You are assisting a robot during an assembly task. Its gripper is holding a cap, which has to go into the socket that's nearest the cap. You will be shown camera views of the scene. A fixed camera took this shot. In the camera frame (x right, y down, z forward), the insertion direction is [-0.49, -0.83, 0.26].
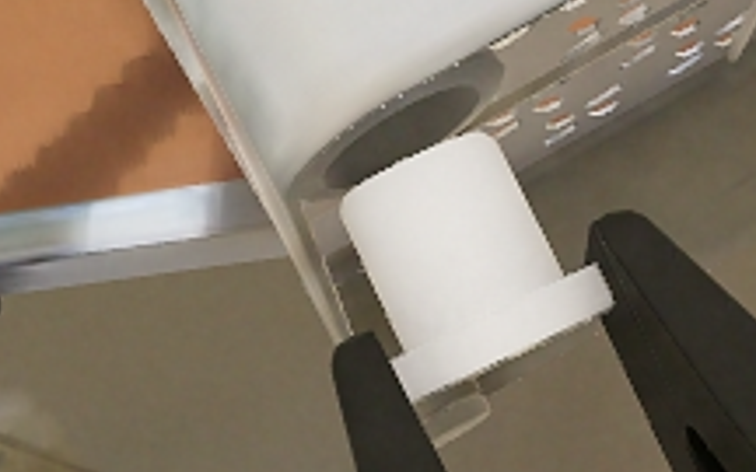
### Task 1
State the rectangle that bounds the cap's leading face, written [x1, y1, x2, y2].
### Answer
[334, 128, 489, 205]
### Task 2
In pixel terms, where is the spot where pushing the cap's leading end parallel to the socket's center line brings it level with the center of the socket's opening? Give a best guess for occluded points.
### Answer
[395, 139]
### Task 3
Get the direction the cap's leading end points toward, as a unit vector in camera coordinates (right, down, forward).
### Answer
[-0.43, -0.89, 0.14]
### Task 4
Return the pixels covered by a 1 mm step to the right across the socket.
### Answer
13.1
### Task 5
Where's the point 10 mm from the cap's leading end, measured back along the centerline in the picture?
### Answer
[470, 286]
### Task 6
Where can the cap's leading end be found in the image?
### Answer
[412, 167]
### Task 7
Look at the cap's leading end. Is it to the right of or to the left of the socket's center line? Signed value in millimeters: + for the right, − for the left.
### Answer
-0.5
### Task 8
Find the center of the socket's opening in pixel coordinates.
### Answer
[401, 137]
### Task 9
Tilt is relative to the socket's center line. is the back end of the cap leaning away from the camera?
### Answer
yes
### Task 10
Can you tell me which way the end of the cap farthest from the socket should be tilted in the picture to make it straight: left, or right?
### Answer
Right
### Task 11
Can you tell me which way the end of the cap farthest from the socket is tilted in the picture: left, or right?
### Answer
Left
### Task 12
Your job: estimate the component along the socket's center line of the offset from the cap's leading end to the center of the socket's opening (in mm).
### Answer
2.6 mm
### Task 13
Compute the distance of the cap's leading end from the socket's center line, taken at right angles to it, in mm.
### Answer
0.6 mm
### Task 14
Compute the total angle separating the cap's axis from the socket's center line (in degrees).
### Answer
9 deg
